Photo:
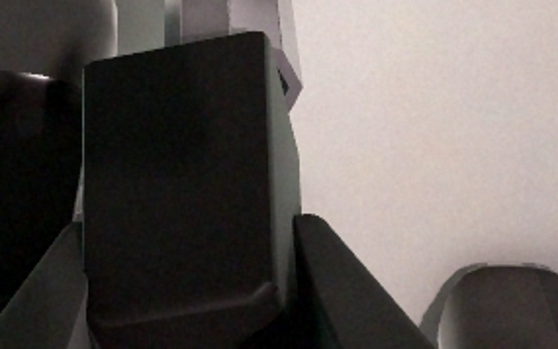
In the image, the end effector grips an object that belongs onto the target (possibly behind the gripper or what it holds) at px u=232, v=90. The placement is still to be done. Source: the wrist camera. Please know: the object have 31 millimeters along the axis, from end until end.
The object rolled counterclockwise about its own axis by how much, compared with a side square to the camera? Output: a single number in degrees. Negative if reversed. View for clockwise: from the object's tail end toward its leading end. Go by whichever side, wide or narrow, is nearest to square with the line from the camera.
+12
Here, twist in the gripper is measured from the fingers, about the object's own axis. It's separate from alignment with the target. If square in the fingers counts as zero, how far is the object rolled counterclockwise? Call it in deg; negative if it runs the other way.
+12
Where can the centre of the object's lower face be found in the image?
(194, 115)
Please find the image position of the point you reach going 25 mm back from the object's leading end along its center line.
(197, 309)
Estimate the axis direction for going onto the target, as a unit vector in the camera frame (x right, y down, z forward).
[0.00, -0.57, 0.82]
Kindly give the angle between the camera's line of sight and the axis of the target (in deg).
41°
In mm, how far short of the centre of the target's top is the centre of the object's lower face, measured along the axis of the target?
4 mm
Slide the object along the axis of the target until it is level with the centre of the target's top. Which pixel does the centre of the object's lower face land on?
(193, 90)
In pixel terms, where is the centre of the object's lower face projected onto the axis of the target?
(234, 115)
